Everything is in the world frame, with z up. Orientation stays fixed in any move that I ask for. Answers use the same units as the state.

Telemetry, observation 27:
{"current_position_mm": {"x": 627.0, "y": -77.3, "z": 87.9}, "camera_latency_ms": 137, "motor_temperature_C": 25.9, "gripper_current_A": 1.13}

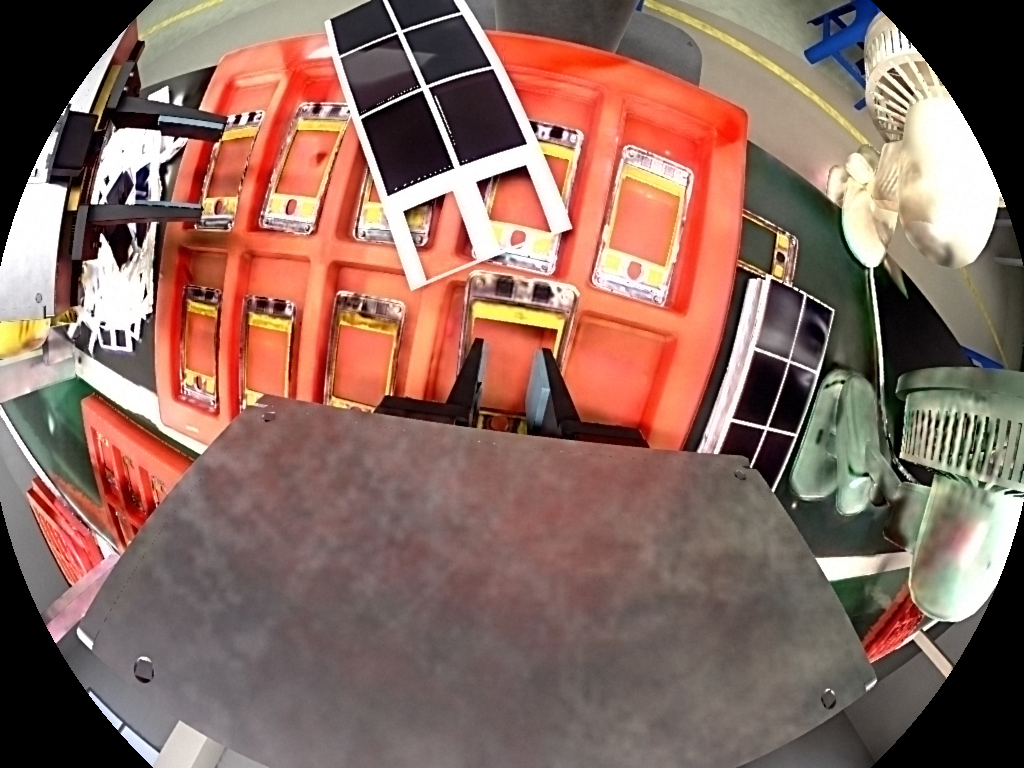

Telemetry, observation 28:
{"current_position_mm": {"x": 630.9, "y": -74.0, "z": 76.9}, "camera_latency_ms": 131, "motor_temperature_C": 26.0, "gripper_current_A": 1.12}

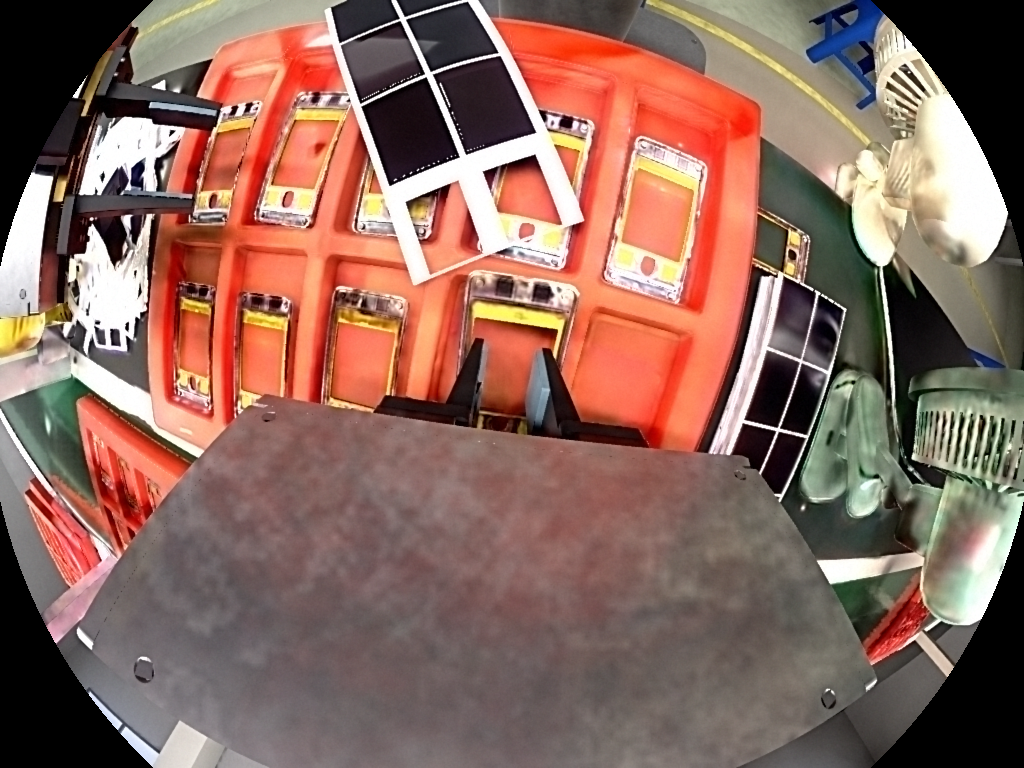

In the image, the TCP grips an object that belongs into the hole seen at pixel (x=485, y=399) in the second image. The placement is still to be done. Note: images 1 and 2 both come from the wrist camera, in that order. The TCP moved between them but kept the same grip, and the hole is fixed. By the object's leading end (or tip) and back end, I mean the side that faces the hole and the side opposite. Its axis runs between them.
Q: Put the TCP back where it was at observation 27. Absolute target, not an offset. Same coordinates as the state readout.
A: {"x": 627.0, "y": -77.3, "z": 87.9}
